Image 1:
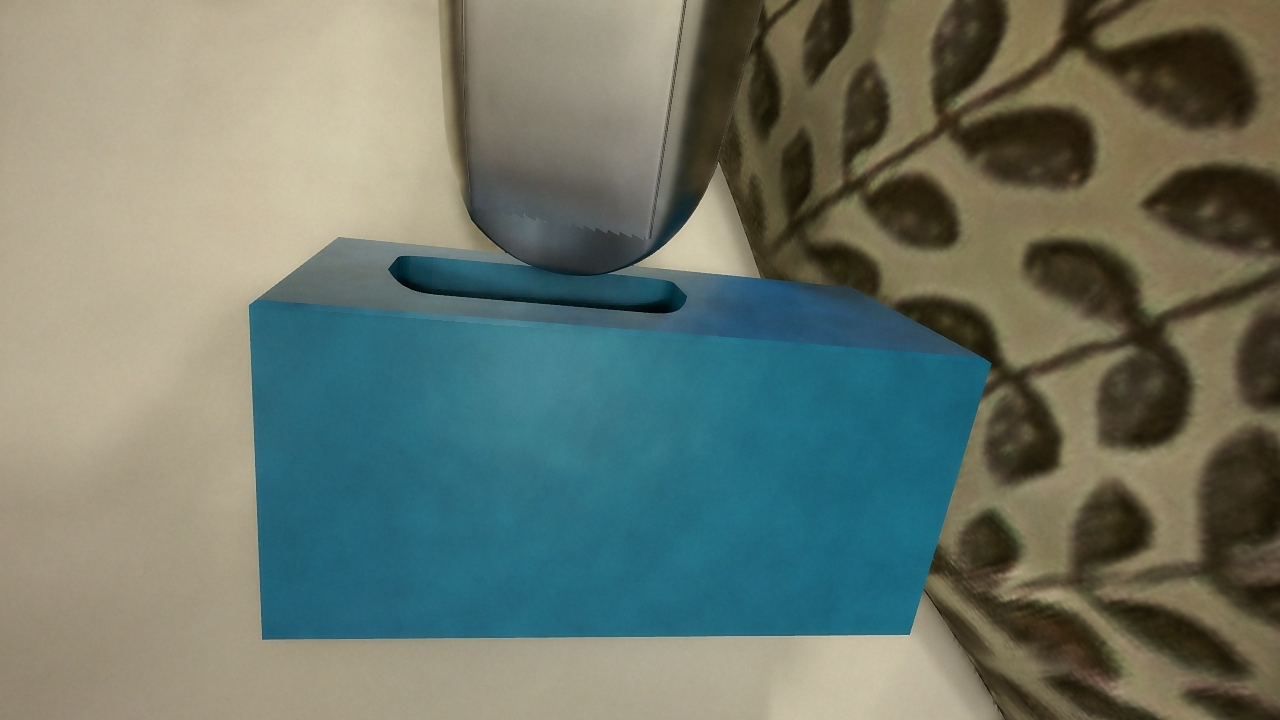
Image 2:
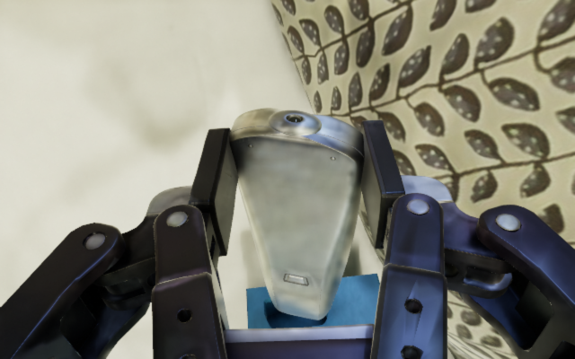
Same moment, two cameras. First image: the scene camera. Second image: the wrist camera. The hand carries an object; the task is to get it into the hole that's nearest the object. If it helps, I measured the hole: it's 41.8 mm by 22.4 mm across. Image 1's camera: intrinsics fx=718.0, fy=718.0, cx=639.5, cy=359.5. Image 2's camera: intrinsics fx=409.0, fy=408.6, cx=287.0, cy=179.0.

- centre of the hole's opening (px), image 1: [543, 283]
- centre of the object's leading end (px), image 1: [568, 265]
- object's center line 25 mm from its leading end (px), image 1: [586, 73]
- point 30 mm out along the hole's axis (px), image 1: [564, 53]
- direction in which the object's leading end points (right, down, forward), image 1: [-0.13, 0.91, 0.40]
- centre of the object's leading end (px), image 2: [301, 309]
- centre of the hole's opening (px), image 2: [296, 310]
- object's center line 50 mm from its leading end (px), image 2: [300, 278]
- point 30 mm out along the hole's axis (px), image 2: [295, 288]
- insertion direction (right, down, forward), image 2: [0.04, 0.67, 0.74]
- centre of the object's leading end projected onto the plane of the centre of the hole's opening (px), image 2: [301, 311]
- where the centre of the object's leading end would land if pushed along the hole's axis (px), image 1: [565, 287]
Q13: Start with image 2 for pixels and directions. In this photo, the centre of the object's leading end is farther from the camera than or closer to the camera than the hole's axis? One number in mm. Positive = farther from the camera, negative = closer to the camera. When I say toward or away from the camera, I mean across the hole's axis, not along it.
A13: -0.6
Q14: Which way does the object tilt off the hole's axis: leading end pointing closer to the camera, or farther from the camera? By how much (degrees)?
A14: farther, 6 deg
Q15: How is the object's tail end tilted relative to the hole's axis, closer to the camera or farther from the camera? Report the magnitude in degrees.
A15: closer, 6 deg
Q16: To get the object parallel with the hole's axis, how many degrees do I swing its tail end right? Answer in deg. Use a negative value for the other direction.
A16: 0
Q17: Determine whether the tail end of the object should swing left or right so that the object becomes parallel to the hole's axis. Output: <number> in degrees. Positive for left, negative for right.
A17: 0
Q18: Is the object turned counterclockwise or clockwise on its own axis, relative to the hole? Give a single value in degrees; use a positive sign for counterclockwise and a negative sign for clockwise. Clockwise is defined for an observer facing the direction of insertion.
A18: -20
